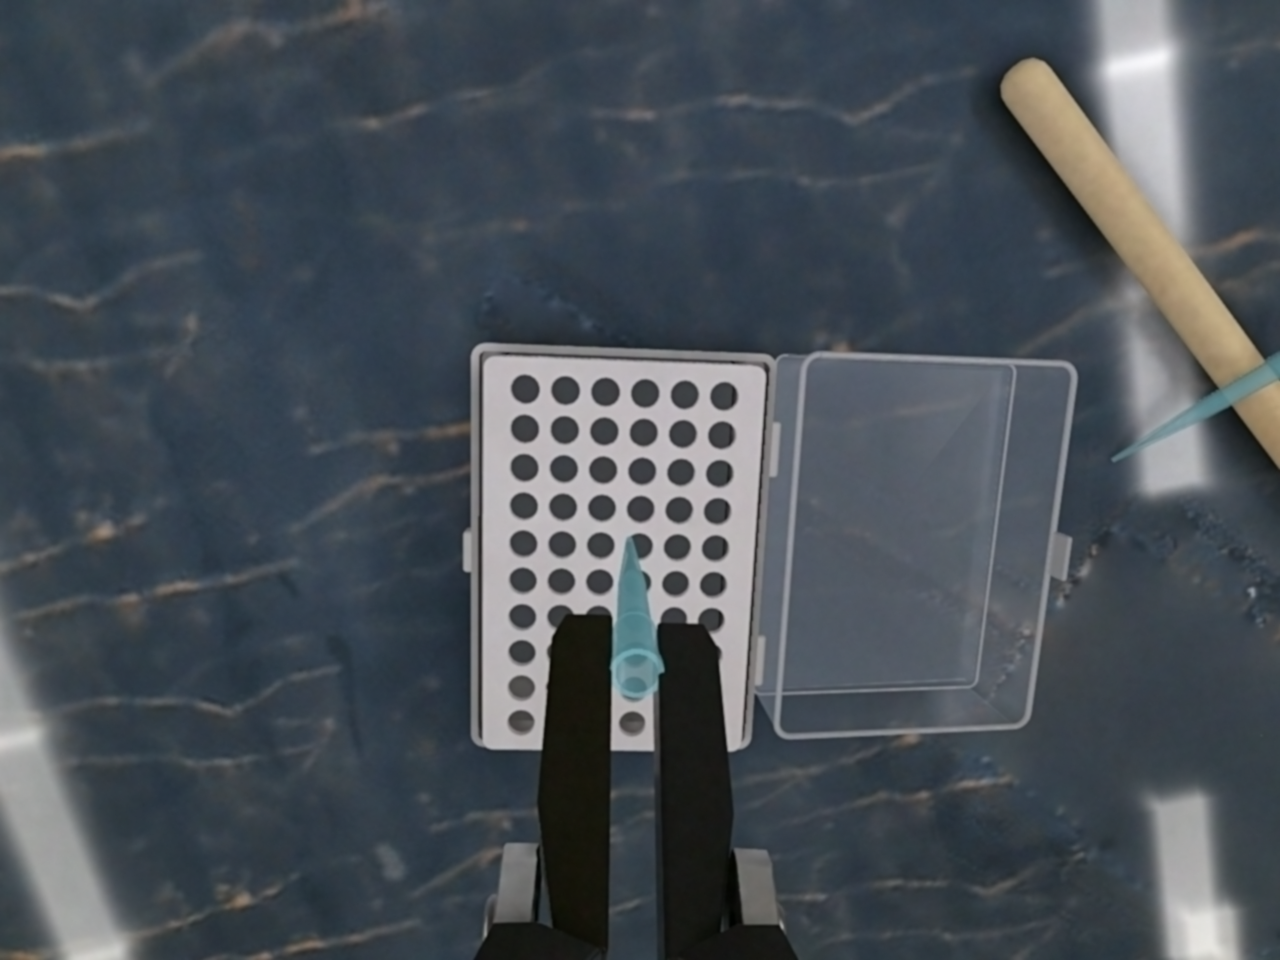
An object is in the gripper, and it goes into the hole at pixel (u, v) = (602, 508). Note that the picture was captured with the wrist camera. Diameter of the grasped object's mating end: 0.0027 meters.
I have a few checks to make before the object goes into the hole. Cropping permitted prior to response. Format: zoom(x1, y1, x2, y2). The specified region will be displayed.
zoom(590, 500, 710, 620)
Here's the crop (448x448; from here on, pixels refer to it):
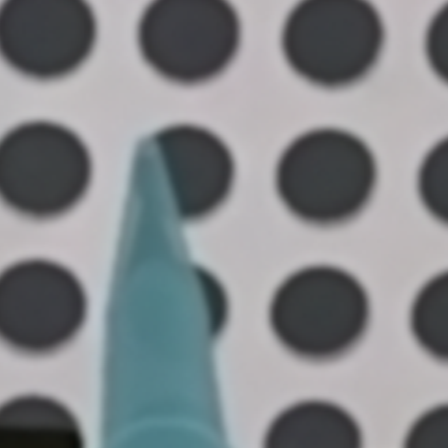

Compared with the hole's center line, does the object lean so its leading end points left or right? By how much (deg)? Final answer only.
Right, 1 degree

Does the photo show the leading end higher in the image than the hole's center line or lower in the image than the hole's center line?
Lower

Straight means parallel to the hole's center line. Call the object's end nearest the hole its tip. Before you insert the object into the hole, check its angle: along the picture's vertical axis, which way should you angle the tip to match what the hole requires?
Down

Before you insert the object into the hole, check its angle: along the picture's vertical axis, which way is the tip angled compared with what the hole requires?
Up

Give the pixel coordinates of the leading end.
[145, 145]

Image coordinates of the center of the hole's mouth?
[44, 32]

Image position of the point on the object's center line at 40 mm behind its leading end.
[159, 382]

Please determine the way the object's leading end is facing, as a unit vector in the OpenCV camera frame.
[-0.03, -0.25, 0.97]

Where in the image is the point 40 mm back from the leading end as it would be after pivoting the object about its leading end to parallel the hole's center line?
[171, 328]

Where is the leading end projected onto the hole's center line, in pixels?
[45, 68]

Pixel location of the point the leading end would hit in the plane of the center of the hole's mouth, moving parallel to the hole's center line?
[140, 105]
